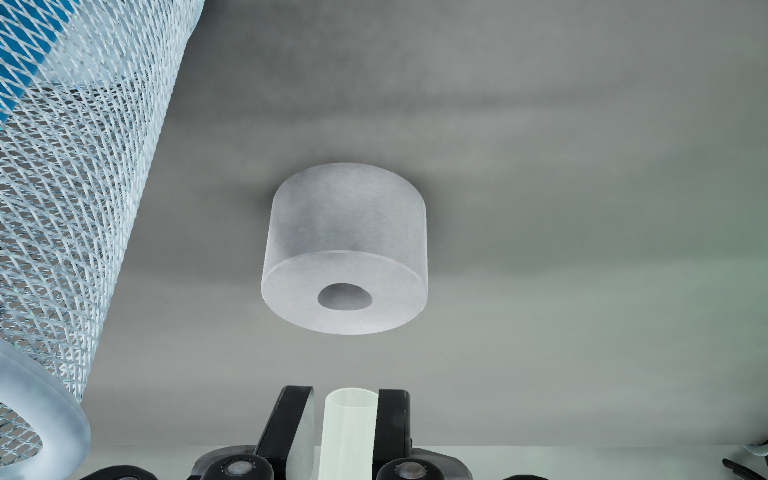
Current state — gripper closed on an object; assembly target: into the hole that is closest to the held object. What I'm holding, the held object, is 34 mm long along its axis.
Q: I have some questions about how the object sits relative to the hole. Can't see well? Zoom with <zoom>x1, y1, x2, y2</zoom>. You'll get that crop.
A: <zoom>140, 160, 460, 480</zoom>
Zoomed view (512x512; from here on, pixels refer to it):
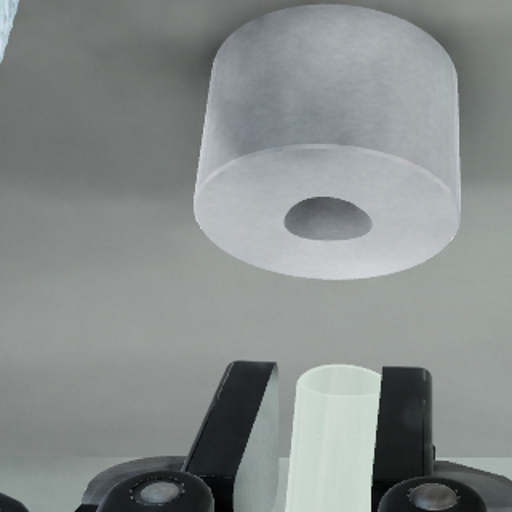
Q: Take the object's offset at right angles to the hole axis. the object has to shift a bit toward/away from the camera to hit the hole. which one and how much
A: away, 5.3 mm
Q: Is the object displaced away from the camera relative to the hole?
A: No
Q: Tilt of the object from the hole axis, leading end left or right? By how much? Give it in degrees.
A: Right, 1°
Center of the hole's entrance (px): [327, 220]
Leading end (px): [344, 382]
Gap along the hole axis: 32.0 mm
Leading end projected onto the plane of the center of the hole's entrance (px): [351, 206]
